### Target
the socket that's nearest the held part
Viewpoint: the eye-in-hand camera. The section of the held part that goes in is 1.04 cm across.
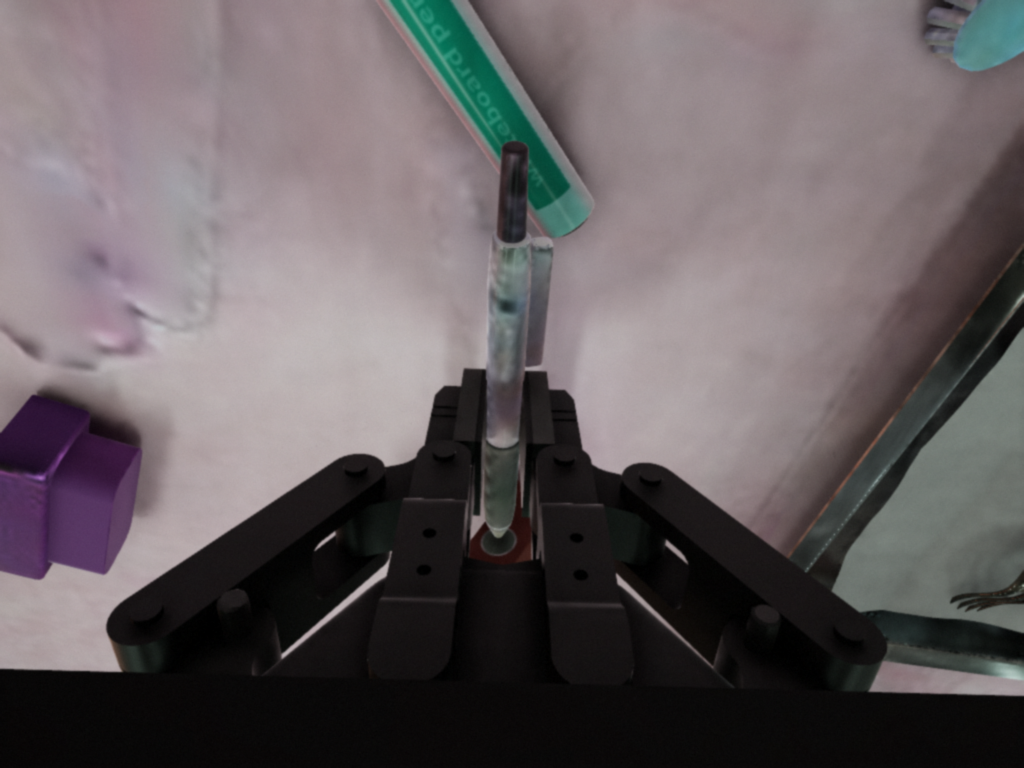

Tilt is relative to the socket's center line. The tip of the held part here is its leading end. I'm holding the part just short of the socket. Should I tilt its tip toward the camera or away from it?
Toward the camera.
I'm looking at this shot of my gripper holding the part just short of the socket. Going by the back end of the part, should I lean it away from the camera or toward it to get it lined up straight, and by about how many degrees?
Away from the camera, 9°
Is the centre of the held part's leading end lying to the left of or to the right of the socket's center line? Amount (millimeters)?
right, 0.4 mm
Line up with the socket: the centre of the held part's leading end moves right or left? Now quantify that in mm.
left, 0.4 mm
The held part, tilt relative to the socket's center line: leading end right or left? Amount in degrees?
left, 7 degrees
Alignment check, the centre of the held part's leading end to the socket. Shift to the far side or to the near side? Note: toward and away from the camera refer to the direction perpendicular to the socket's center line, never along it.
far side
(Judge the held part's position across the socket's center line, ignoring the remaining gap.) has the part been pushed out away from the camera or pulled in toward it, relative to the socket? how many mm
pulled in toward the camera, 0.7 mm
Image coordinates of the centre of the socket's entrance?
(498, 541)
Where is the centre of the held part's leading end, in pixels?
(498, 534)
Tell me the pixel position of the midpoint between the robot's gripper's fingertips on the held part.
(503, 412)
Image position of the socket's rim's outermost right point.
(514, 537)
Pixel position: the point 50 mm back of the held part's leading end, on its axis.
(502, 442)
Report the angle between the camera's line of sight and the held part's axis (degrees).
32 degrees
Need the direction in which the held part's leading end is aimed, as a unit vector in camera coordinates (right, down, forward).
[-0.04, 0.69, 0.72]
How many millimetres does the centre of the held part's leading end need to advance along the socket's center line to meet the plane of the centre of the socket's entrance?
4.3 mm
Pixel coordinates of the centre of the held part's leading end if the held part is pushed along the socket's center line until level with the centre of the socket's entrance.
(499, 542)
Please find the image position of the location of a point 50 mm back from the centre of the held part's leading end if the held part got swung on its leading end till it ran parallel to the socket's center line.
(476, 427)
